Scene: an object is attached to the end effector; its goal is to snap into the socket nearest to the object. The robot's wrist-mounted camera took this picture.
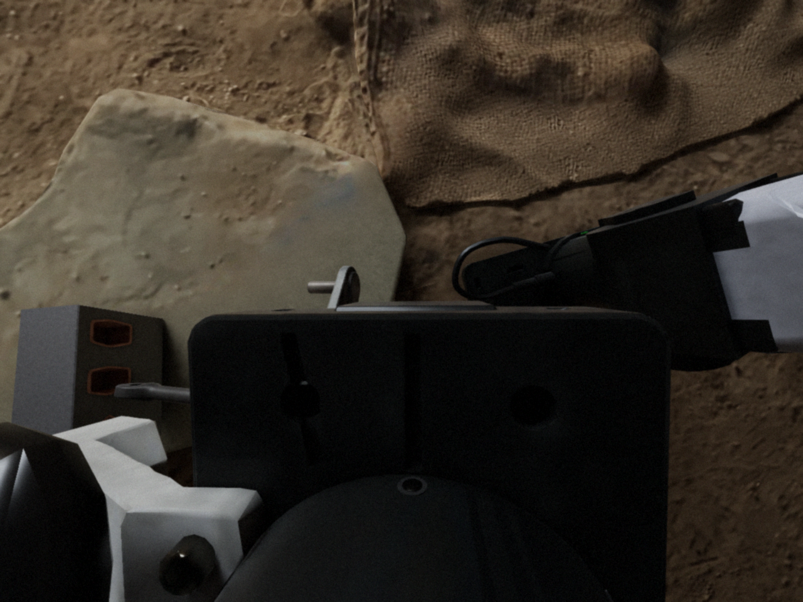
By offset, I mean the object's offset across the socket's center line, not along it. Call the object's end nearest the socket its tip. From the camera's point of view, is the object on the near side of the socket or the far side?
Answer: The near side.

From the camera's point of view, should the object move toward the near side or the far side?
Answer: Toward the far side.

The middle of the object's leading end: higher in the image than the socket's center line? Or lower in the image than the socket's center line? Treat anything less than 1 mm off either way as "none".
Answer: Lower

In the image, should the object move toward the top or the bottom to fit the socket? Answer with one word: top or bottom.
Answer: top

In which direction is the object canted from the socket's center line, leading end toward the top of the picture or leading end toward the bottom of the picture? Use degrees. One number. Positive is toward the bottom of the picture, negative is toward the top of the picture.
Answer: -8

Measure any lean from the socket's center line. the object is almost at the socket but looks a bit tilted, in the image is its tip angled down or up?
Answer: its tip is angled up.

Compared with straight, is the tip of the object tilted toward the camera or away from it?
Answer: The tip is tilted 13° away from the camera.

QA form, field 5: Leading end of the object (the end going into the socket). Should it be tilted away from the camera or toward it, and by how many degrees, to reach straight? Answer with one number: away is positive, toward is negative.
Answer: -13°
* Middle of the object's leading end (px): [123, 389]
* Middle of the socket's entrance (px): [110, 380]
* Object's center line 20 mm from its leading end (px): [156, 391]
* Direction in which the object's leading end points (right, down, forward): [-0.99, -0.01, 0.17]
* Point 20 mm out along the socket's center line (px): [150, 376]
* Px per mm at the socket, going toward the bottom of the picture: 1.9
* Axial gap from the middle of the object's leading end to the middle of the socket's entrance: 10.6 mm
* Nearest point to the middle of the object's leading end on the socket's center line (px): [131, 378]
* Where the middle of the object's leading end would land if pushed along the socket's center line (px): [101, 391]
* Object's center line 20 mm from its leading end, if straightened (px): [163, 384]
